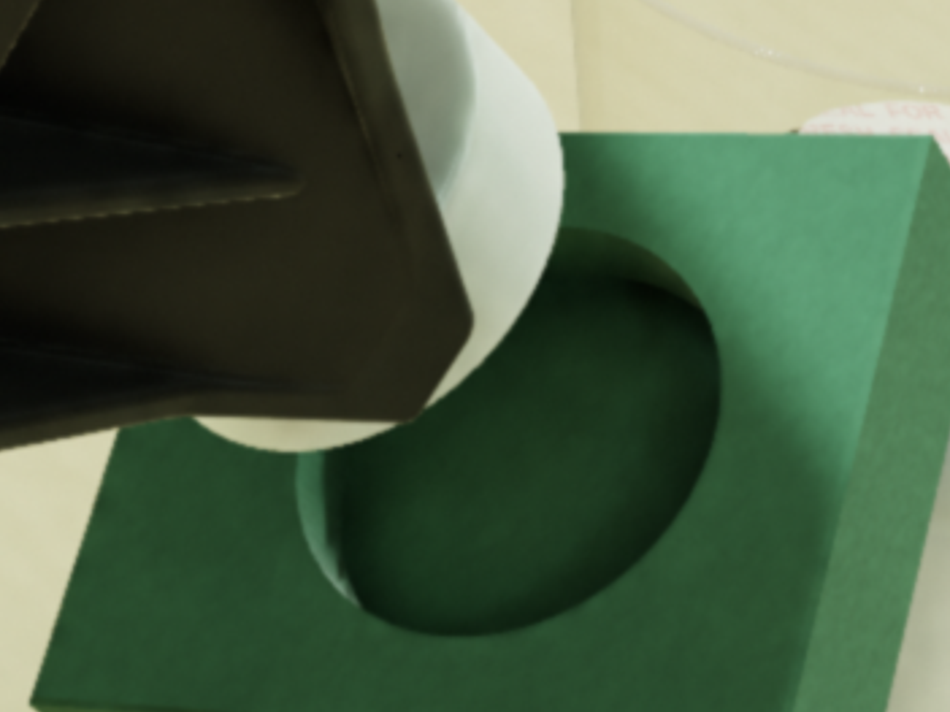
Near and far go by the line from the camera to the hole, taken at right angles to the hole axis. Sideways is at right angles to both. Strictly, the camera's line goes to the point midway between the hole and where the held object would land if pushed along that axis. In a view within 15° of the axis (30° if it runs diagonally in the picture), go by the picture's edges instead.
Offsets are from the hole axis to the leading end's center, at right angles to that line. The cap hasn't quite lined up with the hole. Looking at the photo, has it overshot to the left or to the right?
It has overshot to the right.

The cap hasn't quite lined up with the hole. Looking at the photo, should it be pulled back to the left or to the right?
It should be pulled back to the left.

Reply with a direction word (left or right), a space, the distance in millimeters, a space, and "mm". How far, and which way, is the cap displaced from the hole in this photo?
right 0.6 mm

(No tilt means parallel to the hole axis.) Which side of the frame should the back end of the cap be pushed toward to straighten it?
Right
